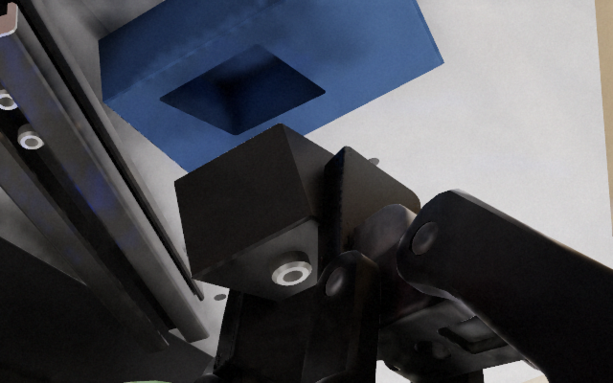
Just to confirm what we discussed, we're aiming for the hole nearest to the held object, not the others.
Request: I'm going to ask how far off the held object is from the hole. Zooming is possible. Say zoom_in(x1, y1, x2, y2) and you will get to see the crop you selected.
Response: zoom_in(40, 0, 380, 340)
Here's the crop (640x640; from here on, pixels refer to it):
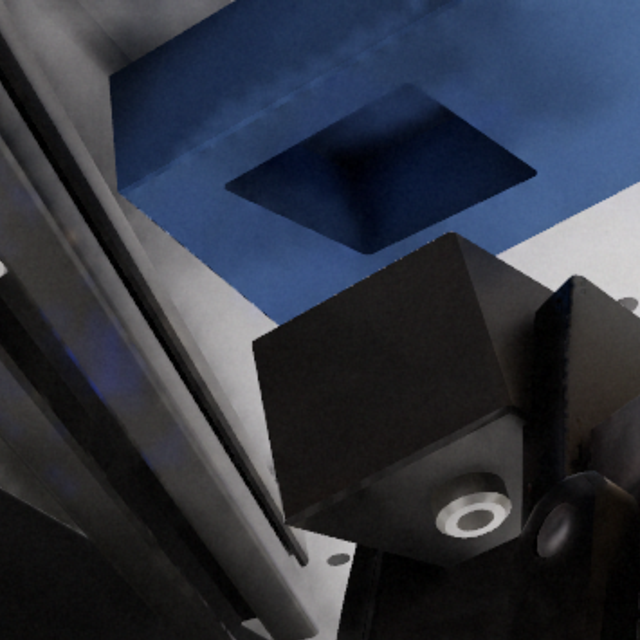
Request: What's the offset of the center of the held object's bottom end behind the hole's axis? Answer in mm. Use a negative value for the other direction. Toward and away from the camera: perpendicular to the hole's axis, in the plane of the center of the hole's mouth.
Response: -1
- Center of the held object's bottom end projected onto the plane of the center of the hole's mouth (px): [385, 175]
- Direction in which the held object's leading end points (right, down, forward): [-0.26, -0.76, 0.60]
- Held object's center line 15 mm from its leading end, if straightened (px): [449, 428]
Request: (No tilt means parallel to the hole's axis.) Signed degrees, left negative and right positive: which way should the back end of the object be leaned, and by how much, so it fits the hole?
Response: -2°
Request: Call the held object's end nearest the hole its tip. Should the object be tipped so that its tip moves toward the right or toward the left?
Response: Its tip should move toward the right.
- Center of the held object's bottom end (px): [423, 323]
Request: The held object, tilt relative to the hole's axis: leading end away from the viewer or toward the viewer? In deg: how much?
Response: 1 degree away
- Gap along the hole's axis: 25 mm
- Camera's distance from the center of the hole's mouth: 16.5 cm
